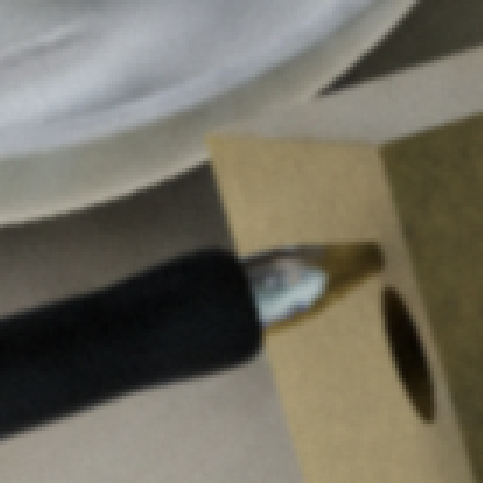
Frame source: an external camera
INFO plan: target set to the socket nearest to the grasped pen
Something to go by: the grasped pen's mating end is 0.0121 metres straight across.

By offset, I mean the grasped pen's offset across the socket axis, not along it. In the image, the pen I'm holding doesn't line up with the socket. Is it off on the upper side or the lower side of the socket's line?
upper
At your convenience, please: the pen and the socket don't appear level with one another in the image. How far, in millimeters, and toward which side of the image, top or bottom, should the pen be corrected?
Toward the bottom, 10.0 mm
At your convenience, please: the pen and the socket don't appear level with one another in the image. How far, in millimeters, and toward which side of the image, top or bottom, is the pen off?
Toward the top, 10.0 mm
